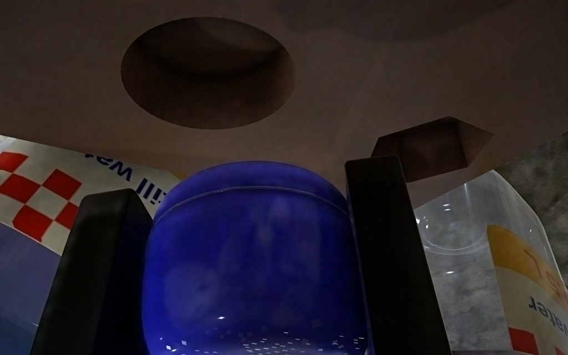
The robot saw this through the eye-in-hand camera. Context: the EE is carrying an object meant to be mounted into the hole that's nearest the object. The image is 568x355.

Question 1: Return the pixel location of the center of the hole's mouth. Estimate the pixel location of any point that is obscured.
(211, 82)

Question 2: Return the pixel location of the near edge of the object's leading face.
(257, 155)

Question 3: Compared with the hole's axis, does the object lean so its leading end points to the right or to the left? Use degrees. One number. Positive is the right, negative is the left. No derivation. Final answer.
+2

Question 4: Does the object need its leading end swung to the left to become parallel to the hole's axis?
yes

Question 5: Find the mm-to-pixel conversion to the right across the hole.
5.4

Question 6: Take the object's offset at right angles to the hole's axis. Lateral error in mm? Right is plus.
7 mm

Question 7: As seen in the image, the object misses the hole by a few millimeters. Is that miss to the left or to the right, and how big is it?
To the right, 7 mm

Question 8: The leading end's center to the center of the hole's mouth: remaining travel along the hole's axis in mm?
29 mm

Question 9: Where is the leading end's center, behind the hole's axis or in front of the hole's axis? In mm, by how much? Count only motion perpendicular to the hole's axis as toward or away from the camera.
in front, 4 mm

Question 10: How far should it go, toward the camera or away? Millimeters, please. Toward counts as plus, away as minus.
-4 mm

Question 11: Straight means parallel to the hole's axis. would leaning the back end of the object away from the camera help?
yes

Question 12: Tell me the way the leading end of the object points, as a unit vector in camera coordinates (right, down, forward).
[-0.05, -0.81, 0.59]

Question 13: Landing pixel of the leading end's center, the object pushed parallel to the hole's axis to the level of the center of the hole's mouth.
(247, 66)

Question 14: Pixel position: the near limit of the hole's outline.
(206, 16)

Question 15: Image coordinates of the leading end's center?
(253, 215)
